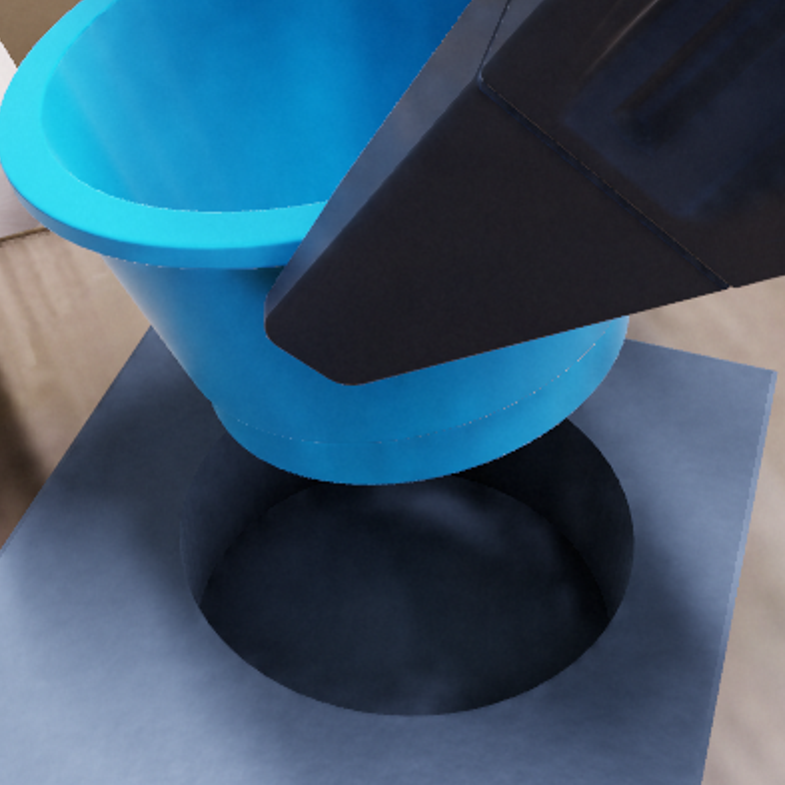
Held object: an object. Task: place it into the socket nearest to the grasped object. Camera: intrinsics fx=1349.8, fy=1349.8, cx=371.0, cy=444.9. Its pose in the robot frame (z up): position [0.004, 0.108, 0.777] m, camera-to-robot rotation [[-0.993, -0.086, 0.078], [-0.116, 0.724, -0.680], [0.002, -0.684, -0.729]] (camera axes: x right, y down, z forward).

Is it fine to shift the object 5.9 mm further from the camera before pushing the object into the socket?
No. That move goes the wrong way. Swing the object's rear end 13° to the right and 2° nearer to the camera, pivoting on its lower end. Move the object 5.9 mm nearer to the camera. Then slide it straight in.
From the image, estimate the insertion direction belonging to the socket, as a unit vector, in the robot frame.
[0.00, 0.00, -1.00]
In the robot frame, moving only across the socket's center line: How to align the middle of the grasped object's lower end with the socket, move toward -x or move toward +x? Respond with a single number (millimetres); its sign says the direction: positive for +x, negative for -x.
-0.4
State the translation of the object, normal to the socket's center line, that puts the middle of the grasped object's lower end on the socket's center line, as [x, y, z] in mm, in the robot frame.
[-0.4, 5.9, 0.0]
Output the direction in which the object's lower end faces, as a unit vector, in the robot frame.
[-0.23, 0.02, -0.97]
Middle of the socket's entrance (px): [406, 520]
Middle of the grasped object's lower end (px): [413, 329]
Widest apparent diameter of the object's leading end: 430 px
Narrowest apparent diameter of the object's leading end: 269 px
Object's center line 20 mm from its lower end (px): [379, 200]
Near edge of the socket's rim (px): [400, 716]
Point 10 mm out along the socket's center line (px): [408, 473]
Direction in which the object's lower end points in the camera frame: [0.22, 0.70, 0.68]
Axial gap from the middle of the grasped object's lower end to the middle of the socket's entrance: 30.9 mm
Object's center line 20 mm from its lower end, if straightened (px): [417, 201]
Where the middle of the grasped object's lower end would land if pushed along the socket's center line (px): [408, 489]
